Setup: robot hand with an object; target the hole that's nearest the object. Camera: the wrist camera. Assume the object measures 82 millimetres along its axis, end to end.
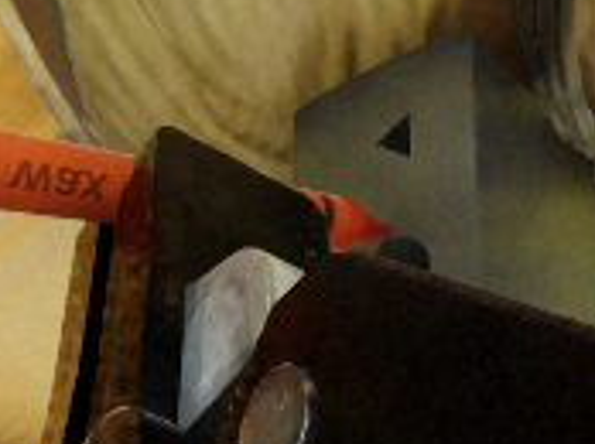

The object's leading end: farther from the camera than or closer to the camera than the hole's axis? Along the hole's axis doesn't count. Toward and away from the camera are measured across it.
farther
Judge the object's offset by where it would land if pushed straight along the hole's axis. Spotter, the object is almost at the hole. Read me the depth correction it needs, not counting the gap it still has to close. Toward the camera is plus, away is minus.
+2.5 mm
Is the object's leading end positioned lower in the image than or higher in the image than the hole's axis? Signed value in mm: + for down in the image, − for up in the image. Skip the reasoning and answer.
-4.2
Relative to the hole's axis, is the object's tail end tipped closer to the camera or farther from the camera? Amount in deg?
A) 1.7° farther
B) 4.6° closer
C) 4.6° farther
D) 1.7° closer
D
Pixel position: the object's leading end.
(386, 232)
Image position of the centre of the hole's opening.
(400, 265)
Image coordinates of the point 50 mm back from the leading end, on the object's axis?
(80, 183)
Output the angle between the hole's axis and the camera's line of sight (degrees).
38.5°
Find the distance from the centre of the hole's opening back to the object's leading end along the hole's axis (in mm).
1.5 mm
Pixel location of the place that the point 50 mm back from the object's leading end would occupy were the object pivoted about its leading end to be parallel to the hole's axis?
(78, 156)
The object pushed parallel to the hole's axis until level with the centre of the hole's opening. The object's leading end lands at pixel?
(392, 233)
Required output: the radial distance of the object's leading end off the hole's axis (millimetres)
4.9 mm
